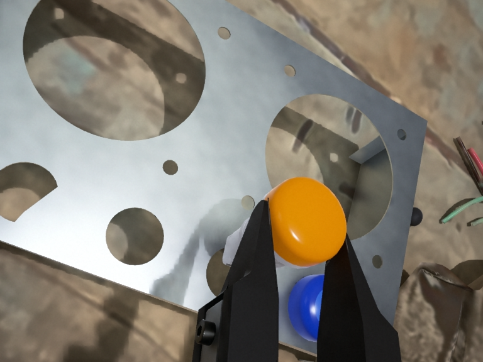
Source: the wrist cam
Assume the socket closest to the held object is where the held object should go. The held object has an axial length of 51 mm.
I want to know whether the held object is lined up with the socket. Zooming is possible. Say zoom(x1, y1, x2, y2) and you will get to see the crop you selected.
zoom(150, 180, 320, 350)
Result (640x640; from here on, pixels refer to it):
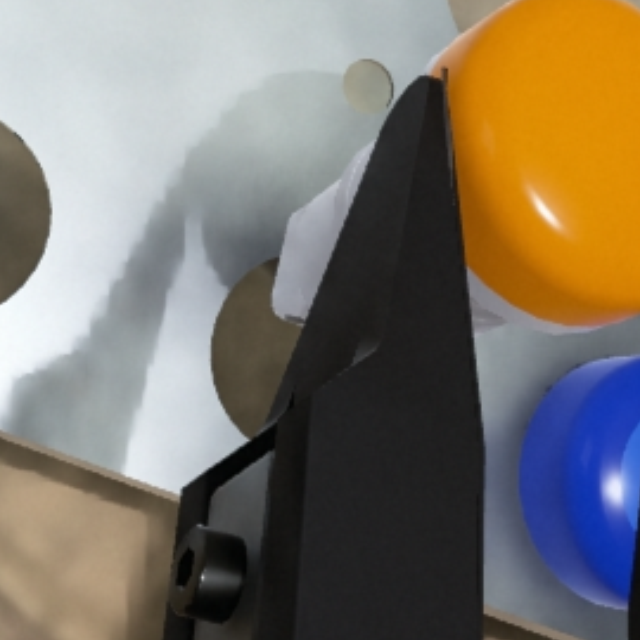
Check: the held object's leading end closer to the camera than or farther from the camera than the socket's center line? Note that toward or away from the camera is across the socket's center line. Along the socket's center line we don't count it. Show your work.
Leading end at (332, 287), socket at (306, 355)
Gap along the axis ≈ 7.7 mm
Pushed straight in, it lands at (303, 293)
Its miss has a component of 7.0 px farther from the camera
Scale that way ≈ 8.73 px/mm
Offset = 7.0 / 8.73 = 0.8 mm
So: Farther
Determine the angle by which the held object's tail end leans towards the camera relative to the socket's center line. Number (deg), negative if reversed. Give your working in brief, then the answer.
If it were straight, the held object would be seen about 24° from end-on
It's seen about 31° from end-on
Its tail end leans 31 - 24 = 7° farther from the camera, so its leading end points closer to the camera
So: -7
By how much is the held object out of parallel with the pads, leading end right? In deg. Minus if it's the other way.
0
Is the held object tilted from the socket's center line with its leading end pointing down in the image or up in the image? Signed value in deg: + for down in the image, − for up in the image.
9
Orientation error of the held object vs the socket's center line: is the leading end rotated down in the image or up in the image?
Down
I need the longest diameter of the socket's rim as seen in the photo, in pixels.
208 px
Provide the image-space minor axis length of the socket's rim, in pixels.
188 px
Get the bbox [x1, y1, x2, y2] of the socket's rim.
[210, 252, 398, 460]
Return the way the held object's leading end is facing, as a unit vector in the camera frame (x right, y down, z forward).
[-0.47, 0.38, 0.80]
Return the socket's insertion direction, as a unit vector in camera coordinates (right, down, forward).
[-0.41, 0.23, 0.88]
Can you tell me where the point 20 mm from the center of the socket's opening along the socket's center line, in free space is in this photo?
(388, 344)
